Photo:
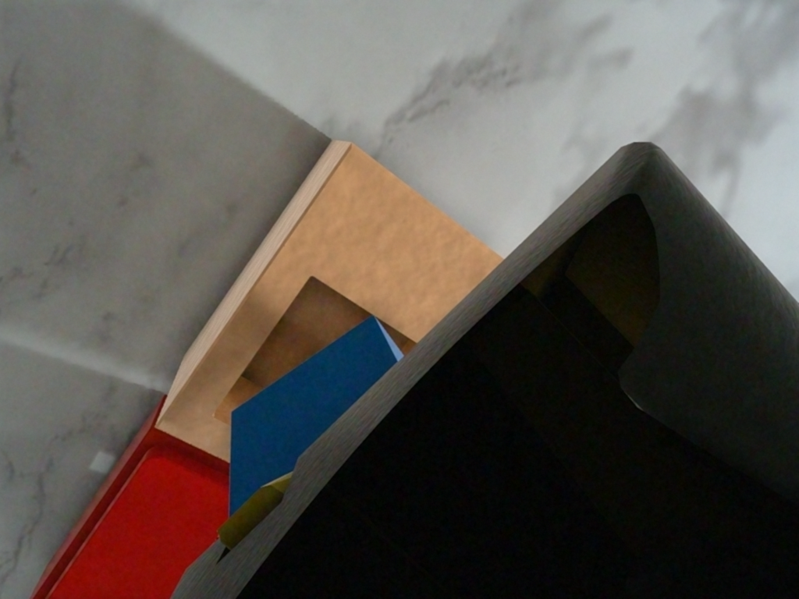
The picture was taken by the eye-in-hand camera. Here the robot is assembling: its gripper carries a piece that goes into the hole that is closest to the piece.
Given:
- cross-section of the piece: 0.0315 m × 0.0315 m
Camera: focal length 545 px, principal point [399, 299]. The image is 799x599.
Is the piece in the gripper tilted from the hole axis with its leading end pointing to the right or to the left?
left
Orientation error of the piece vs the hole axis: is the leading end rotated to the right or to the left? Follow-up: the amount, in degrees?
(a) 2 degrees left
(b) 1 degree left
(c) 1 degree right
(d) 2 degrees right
a
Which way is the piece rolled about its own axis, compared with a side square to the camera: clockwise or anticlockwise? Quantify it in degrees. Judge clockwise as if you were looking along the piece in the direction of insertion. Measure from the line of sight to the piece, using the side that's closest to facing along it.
20 degrees anticlockwise
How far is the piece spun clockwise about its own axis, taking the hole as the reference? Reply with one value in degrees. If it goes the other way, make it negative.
20
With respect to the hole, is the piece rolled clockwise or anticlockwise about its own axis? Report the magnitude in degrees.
20 degrees clockwise
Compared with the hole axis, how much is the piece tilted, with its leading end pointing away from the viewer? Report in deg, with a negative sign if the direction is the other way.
-7
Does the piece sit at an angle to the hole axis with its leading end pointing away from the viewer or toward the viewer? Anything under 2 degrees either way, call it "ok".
toward
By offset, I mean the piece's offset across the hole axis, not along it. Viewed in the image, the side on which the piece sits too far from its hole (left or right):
Right
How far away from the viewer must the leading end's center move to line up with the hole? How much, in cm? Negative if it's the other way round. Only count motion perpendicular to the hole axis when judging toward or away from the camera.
0.0
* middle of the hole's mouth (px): [333, 388]
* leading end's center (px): [348, 416]
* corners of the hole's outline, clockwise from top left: [311, 274], [448, 363], [353, 487], [211, 416]
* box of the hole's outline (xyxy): [211, 274, 448, 487]
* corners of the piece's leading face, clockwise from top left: [229, 411], [373, 313], [452, 421], [327, 506]
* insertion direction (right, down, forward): [-0.21, -0.29, 0.93]
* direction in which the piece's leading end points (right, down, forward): [-0.26, -0.40, 0.88]
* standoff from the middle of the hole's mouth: 1.3 cm
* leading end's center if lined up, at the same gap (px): [340, 417]
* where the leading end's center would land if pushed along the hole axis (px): [341, 388]
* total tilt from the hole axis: 8 degrees
